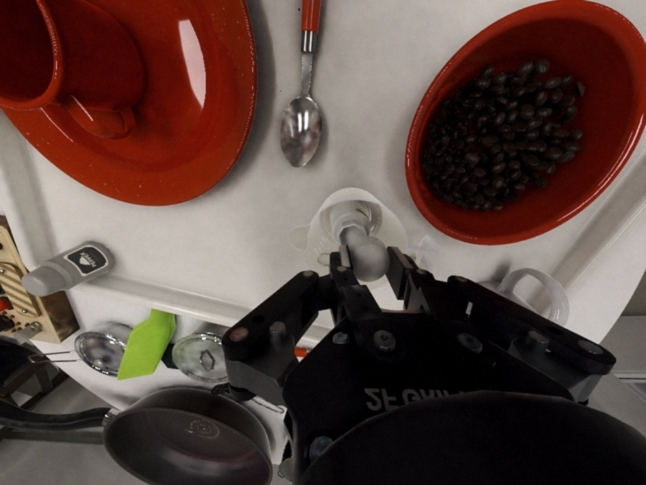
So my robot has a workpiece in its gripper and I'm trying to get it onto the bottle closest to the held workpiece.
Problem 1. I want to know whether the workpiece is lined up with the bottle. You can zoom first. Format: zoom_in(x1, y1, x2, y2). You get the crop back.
zoom_in(320, 190, 420, 290)
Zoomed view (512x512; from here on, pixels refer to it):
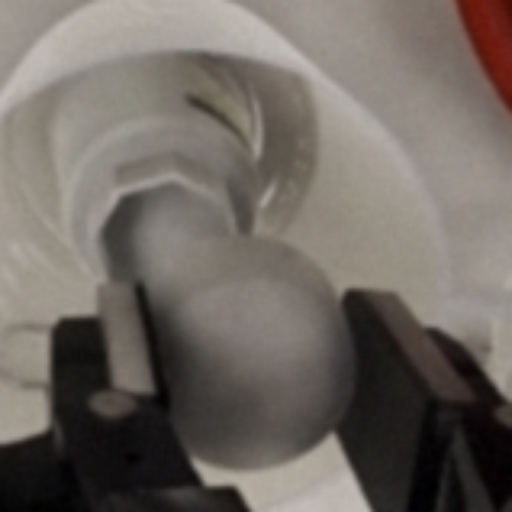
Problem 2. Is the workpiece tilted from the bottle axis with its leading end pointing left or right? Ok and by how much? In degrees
left, 4.3°
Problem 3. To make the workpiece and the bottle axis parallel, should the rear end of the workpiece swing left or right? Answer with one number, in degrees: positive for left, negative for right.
4.3
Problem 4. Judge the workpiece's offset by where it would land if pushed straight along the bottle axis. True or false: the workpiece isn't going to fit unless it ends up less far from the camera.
True
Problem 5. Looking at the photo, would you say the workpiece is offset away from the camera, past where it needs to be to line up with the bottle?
Yes
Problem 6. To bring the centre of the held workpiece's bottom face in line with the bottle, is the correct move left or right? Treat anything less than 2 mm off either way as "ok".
left
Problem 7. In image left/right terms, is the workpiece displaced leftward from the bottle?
No
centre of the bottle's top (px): (164, 246)
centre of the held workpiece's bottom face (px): (234, 339)
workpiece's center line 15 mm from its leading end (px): (252, 385)
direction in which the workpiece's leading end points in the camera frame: [0.01, -0.35, 0.94]
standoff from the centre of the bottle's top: 27.5 mm
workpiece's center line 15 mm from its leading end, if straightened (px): (244, 391)
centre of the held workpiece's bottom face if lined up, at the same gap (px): (172, 320)
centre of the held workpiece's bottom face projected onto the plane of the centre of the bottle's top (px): (218, 263)
